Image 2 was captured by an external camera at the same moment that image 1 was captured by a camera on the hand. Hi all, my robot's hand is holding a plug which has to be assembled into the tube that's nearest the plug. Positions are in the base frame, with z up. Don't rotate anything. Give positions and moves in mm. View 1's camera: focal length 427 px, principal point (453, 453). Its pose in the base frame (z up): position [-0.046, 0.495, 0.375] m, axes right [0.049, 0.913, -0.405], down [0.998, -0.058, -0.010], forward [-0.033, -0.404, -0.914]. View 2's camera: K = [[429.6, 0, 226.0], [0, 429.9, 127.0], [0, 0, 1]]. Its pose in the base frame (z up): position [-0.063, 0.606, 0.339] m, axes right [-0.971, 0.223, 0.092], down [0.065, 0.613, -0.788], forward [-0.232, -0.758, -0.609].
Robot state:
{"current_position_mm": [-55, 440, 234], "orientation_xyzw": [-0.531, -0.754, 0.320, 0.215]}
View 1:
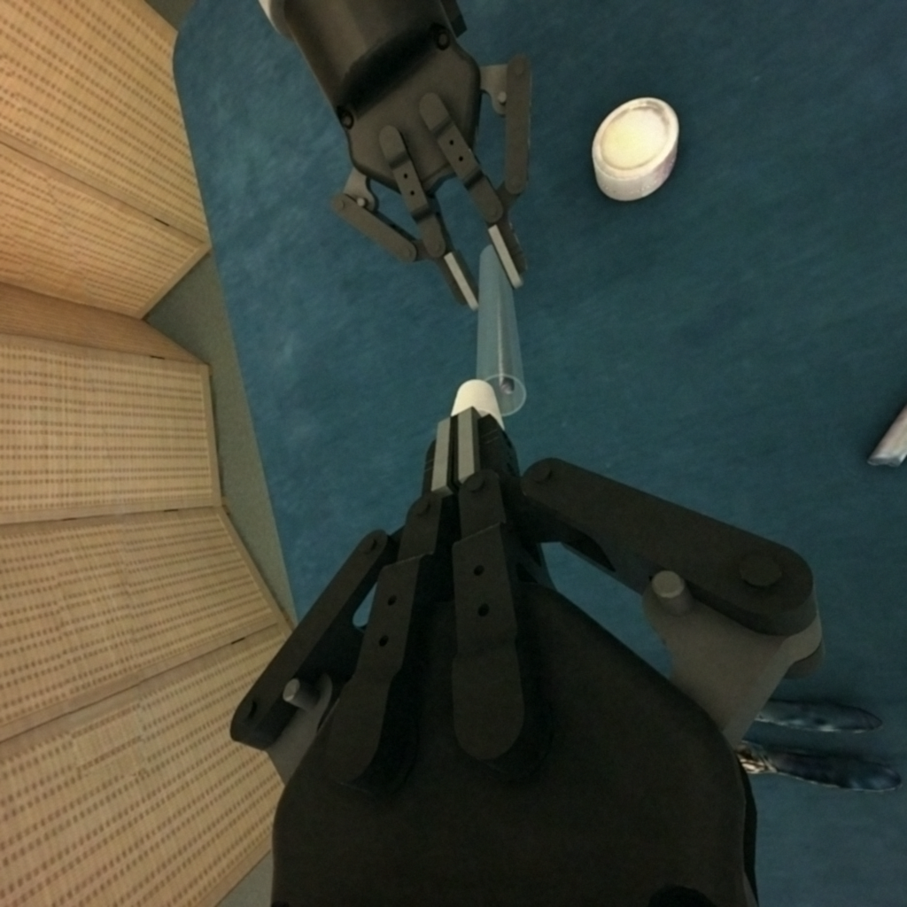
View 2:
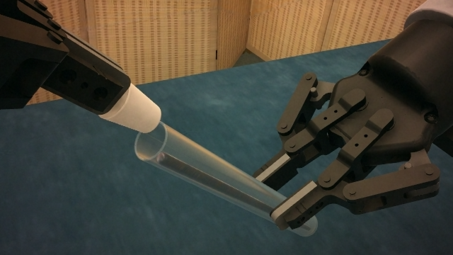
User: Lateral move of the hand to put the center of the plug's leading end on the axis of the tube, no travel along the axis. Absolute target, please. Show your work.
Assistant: Now at [-55, 440, 234]
Move by [2, 9, -5]
x: -55 + 2 = -53
y: 440 + 9 = 449
z: 234 - 5 = 229
Answer: [-53, 449, 229]

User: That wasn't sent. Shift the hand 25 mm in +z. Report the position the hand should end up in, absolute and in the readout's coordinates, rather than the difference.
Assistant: [-55, 440, 259]
